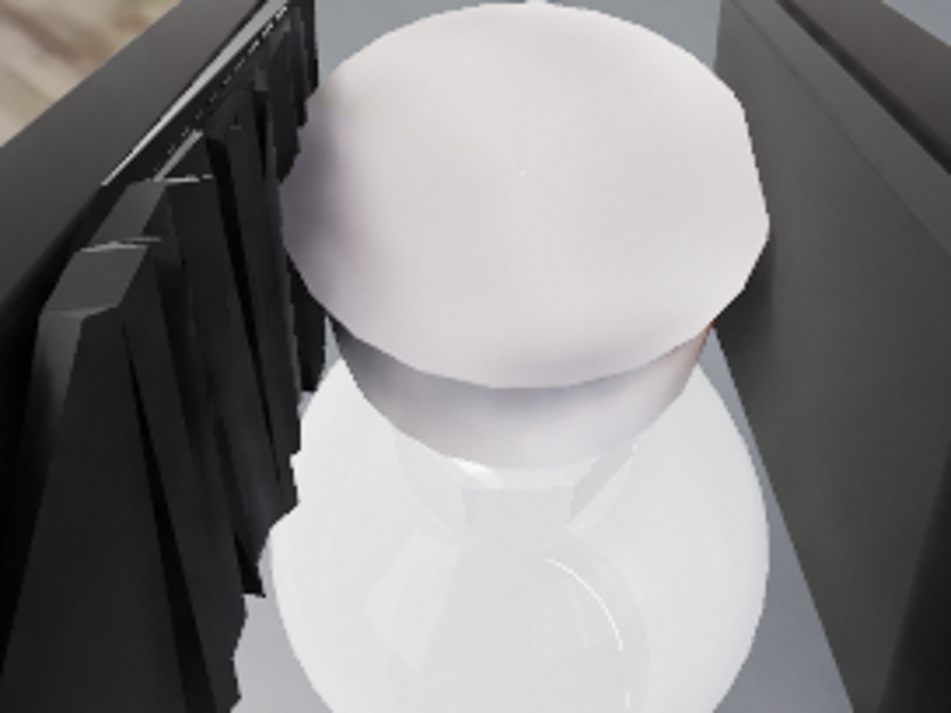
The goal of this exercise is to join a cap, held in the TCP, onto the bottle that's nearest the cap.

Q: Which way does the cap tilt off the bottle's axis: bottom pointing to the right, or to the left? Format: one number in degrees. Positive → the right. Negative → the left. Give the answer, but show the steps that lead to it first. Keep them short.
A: Bottom at (518,289)
10 mm back along its center line: (519,219)
If it were straight, that would be at (517,226)
The difference has a component of 1.6 px to the right
At about 13.18 px/mm, that's 1.6 / 13.18 = 0.1 mm
Its top leans asin(0.1 / 10) = 1° that way, so its bottom points to the left
=> -1
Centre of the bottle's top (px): (513,362)
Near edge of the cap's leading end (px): (520,471)
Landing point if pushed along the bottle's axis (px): (518,365)
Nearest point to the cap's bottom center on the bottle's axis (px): (512,286)
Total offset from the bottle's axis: 0.6 mm
